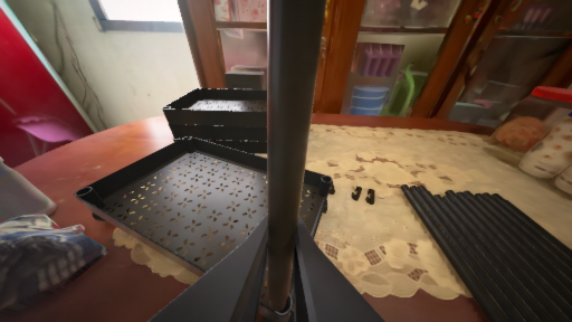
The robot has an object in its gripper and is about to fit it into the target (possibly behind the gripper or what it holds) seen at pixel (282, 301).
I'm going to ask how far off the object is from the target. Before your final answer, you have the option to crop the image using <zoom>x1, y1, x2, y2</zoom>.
<zoom>220, 202, 340, 322</zoom>
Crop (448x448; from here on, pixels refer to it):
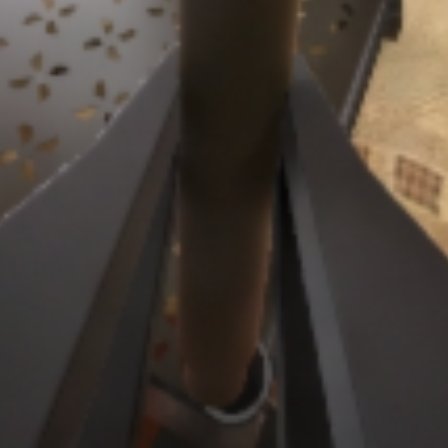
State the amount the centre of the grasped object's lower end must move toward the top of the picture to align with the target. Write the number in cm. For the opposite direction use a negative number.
0.08
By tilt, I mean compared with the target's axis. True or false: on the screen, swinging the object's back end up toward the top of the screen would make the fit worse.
True
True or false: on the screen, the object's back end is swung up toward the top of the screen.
True
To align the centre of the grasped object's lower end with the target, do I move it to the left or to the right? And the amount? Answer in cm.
0.38 cm right
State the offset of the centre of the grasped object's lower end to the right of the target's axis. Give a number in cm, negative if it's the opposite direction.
-0.38
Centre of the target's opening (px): [232, 371]
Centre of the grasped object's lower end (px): [215, 371]
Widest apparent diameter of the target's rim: 78 px
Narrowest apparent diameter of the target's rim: 62 px
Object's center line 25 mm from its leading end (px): [219, 313]
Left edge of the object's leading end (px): [184, 370]
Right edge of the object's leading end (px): [246, 371]
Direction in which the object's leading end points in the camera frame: [-0.05, 0.87, 0.50]
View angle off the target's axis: 15 degrees
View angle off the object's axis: 21 degrees
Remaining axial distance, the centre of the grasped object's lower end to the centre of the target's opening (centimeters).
Hard to tell at this size: about 0.00 to 1.70 cm. A closer look would help.
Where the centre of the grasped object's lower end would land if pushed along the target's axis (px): [215, 376]
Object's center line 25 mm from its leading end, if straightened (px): [216, 328]
